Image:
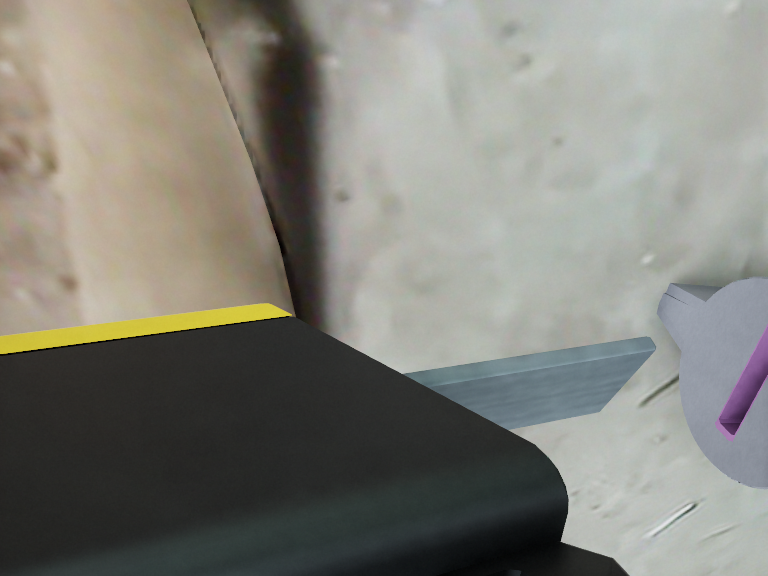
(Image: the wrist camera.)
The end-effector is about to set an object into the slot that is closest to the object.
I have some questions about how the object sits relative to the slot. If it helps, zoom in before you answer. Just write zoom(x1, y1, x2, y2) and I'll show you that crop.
zoom(348, 156, 768, 576)
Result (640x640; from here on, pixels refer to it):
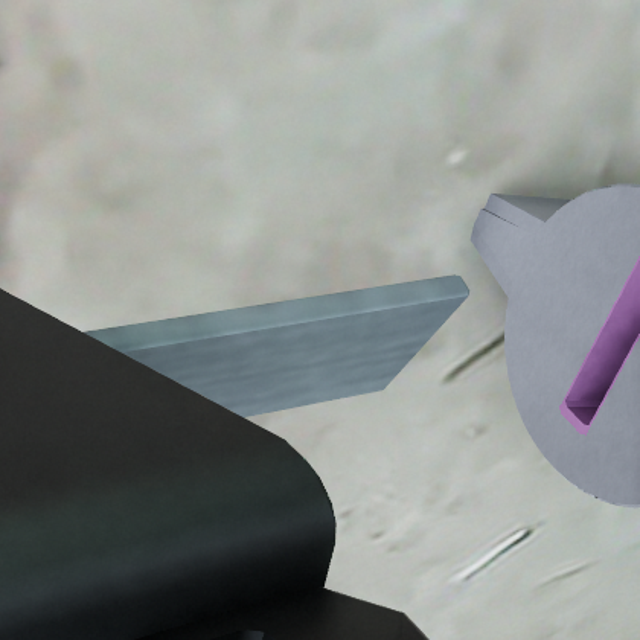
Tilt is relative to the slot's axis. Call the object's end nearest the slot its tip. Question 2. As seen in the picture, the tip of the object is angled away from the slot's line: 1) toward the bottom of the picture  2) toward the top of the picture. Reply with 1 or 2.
2
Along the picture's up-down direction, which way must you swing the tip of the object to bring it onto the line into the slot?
Downward
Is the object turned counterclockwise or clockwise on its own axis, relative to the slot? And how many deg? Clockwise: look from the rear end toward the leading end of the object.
21.2° clockwise
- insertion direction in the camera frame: [0.93, 0.06, 0.36]
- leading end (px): (421, 334)
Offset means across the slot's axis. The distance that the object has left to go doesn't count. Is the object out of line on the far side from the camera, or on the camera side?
On the camera side, 2.6 mm.
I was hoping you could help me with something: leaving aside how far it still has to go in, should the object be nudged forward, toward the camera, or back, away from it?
back
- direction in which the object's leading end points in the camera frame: [0.91, -0.10, 0.40]
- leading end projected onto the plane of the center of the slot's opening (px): (628, 339)
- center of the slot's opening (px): (614, 343)
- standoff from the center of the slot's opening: 35.3 mm
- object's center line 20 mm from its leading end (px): (292, 357)
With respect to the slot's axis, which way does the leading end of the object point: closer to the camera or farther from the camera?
farther
